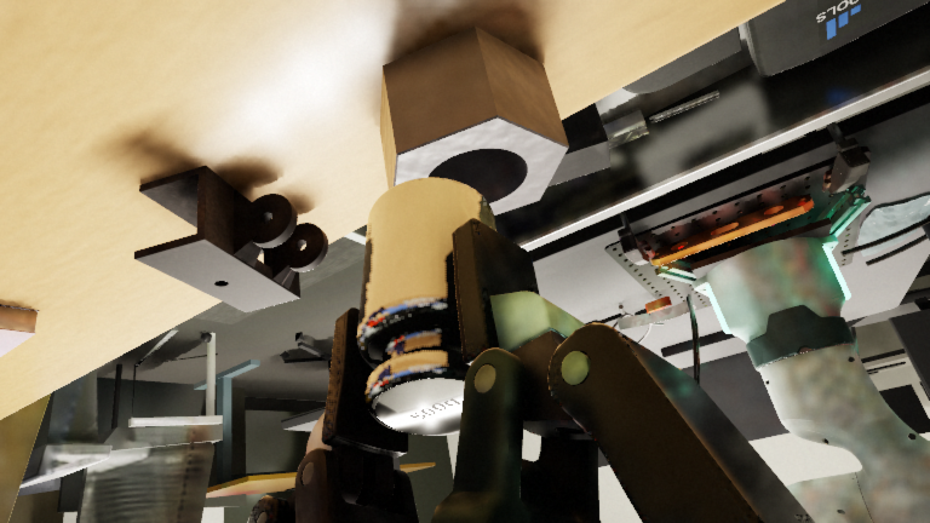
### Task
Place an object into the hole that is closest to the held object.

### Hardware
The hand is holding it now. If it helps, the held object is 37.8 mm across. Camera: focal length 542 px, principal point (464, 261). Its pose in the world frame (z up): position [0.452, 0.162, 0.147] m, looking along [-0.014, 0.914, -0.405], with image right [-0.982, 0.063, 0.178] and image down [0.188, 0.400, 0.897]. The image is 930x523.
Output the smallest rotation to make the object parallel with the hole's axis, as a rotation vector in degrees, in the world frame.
[-18, -6, 0]

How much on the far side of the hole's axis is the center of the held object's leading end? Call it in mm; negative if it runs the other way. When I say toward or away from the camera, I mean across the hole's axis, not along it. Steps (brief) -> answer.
Leading end at (431, 224), hole at (476, 180)
Gap along the axis ≈ 30.0 mm
Pushed straight in, it lands at (417, 143)
Its miss has a component of 47.7 px to the near side
Scale that way ≈ 1.65 px/mm
Offset = 47.7 / 1.65 = 28.9 mm
Answer: -28.9

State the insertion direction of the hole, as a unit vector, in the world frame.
[0.00, 0.00, -1.00]

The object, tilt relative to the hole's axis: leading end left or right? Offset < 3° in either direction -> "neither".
Right

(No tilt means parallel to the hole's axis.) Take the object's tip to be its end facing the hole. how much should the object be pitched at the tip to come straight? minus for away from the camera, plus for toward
+18°

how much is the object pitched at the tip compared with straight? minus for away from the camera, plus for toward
-18°

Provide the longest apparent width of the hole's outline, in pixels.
104 px

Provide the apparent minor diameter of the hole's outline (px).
56 px

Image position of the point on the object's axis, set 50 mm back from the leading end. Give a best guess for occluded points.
(434, 371)

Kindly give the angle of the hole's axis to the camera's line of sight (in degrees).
58°

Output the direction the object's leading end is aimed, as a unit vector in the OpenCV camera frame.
[-0.05, -0.75, 0.66]

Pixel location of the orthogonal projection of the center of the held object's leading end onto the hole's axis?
(492, 252)
